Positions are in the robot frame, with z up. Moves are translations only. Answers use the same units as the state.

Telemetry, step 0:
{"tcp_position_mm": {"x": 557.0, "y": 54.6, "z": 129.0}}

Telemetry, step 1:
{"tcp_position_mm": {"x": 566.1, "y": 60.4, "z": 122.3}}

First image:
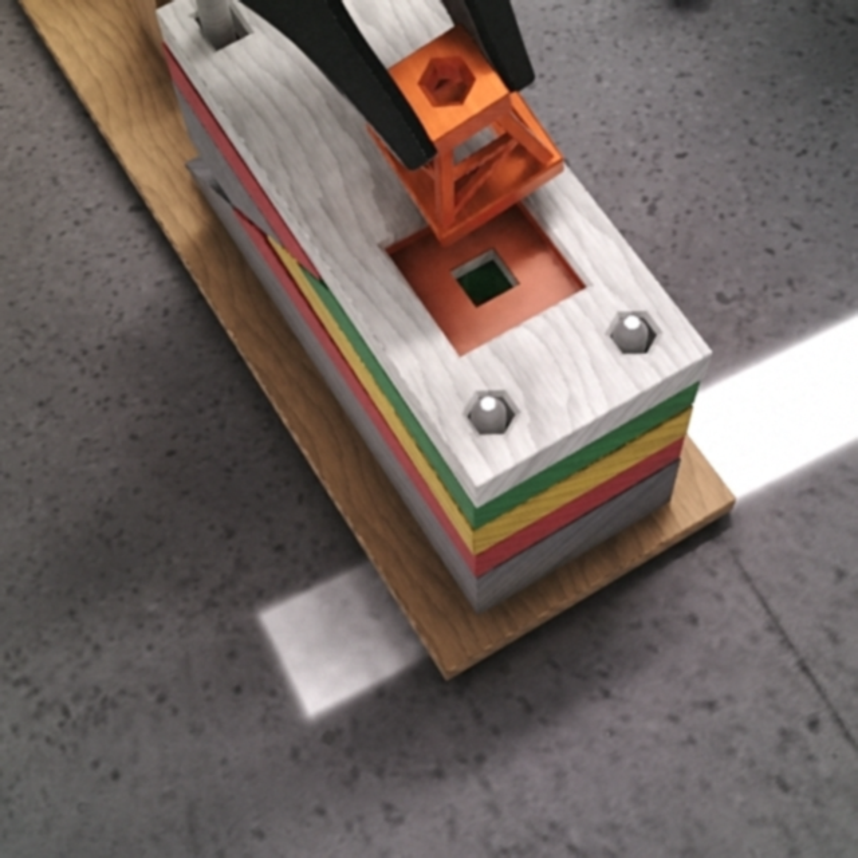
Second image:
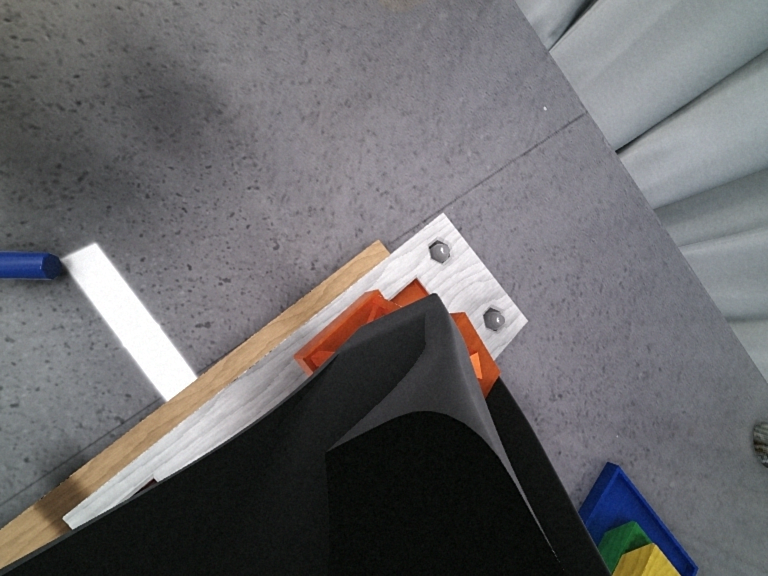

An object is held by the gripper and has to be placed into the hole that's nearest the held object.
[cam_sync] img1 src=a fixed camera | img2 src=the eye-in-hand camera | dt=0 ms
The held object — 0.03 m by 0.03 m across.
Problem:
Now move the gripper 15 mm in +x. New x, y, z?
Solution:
{"x": 581.1, "y": 60.4, "z": 122.3}
